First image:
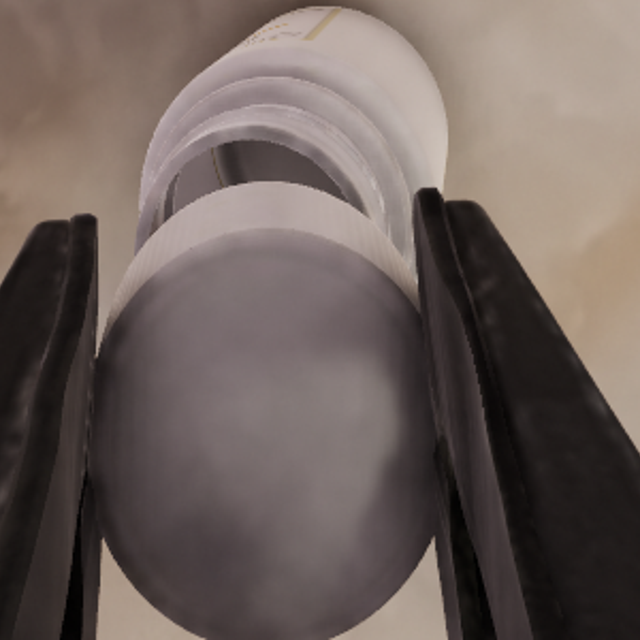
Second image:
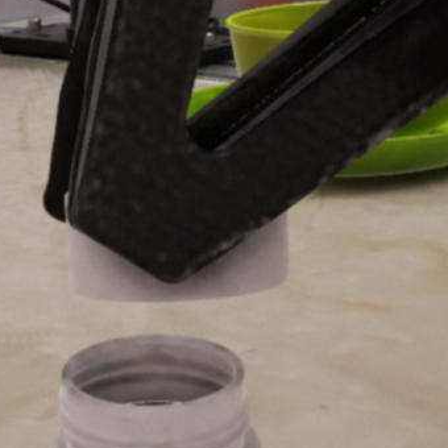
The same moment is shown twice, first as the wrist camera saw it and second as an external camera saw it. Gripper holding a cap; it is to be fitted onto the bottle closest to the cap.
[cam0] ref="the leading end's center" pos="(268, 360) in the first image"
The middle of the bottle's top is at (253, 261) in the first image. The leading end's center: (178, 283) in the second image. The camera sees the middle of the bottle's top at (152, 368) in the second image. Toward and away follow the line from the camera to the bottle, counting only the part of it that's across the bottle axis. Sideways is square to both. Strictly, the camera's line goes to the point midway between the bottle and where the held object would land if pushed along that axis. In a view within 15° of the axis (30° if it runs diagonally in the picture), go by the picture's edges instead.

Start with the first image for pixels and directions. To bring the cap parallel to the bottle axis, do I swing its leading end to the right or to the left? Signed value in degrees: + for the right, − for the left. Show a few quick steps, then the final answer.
Leading end at (268, 360)
10 mm back along its center line: (269, 417)
If it were straight, that would be at (244, 415)
The difference has a component of 23.3 px to the right
At about 13.58 px/mm, that's 23.3 / 13.58 = 1.7 mm
Its rear end leans asin(1.7 / 10) = 10° that way, so its leading end points to the left
=> 10
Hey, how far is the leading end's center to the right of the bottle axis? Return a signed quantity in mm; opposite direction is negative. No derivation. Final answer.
5.0
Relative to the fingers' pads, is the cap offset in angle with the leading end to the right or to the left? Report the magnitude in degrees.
0°
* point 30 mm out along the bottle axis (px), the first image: (169, 409)
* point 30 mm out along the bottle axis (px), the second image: (145, 141)
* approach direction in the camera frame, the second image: [0.06, 0.89, 0.45]
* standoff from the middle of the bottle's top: 10.3 mm
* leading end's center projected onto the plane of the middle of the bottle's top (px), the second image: (179, 355)
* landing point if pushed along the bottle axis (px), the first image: (288, 313)
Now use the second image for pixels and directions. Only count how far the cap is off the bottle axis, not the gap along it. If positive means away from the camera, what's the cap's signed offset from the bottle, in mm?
+4.0 mm
